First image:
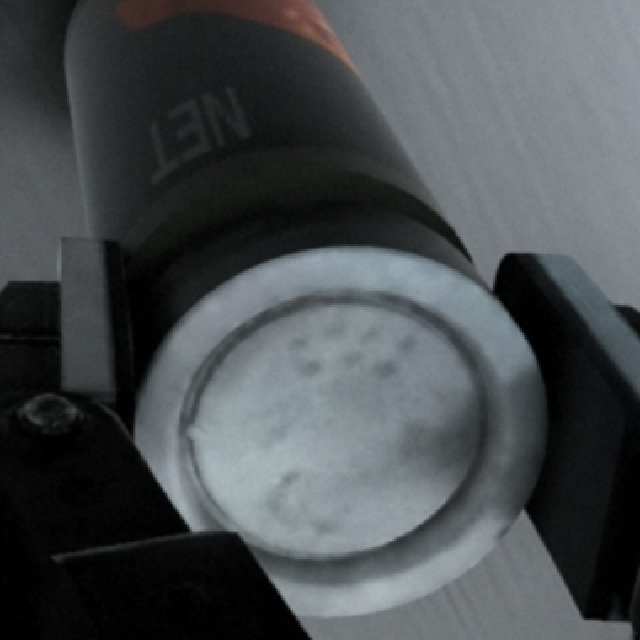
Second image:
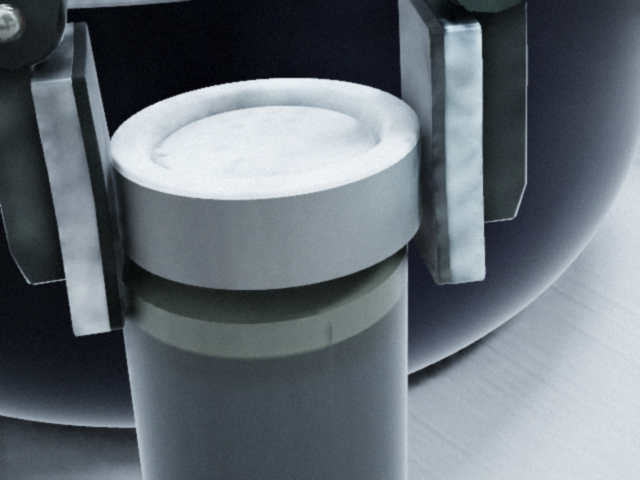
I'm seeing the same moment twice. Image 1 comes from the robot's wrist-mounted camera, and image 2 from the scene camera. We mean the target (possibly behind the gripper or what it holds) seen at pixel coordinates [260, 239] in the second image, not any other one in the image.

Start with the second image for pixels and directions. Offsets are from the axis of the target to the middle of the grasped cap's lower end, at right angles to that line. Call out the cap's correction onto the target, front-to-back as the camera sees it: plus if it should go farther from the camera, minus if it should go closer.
+2 mm
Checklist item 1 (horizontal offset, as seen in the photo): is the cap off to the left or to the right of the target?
Right
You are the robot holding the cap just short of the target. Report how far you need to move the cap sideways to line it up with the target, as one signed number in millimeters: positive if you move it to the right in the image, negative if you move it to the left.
-2 mm
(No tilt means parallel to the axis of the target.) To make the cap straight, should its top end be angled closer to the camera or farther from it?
It should be angled closer to the camera.
